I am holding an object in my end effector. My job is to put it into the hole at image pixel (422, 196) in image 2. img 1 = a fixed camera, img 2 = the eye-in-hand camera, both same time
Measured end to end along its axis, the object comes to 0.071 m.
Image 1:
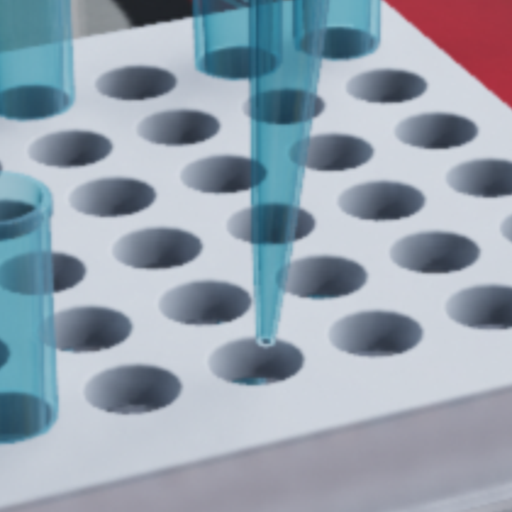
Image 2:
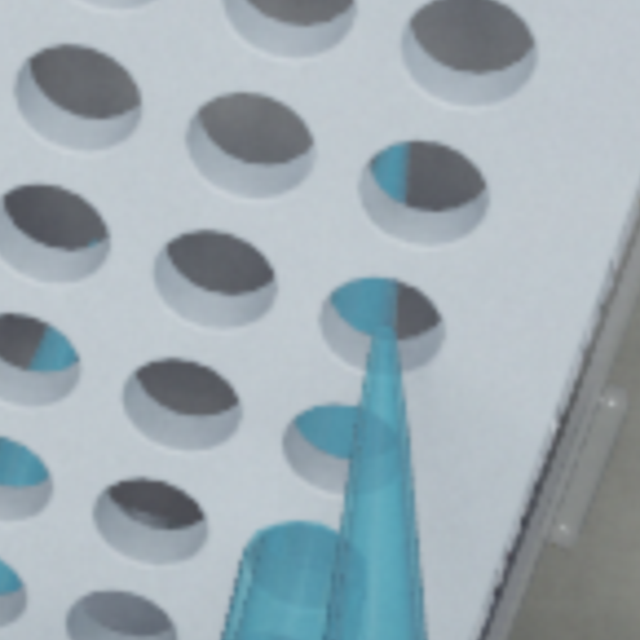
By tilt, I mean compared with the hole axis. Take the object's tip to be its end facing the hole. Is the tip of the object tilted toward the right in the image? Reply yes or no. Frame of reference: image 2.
no
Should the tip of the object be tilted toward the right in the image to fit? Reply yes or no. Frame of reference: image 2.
yes
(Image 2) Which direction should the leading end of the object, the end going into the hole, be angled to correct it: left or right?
right
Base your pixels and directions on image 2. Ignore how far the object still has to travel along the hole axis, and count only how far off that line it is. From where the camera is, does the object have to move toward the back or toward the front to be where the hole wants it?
front
